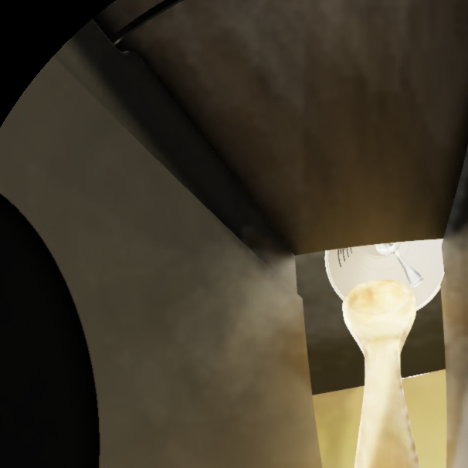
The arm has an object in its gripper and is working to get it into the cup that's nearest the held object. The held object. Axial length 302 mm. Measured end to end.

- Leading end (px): (377, 283)
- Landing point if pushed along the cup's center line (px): (376, 280)
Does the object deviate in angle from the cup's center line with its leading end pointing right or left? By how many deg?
1° right
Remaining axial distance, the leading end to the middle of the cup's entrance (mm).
Unclear from nearly end-on: about 1 to 25 mm. A side view would help.
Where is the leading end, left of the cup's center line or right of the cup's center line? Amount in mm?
8.6 mm left
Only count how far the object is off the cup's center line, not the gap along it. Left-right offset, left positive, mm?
8.6 mm
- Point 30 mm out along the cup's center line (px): (391, 267)
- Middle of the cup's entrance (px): (387, 260)
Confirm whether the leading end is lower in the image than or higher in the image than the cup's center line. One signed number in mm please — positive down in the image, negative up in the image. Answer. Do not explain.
16.8
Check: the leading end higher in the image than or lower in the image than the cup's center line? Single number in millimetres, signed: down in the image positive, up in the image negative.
16.8
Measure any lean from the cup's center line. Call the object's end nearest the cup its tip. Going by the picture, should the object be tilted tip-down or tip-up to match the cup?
tip-down
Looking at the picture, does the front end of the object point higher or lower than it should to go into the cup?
higher
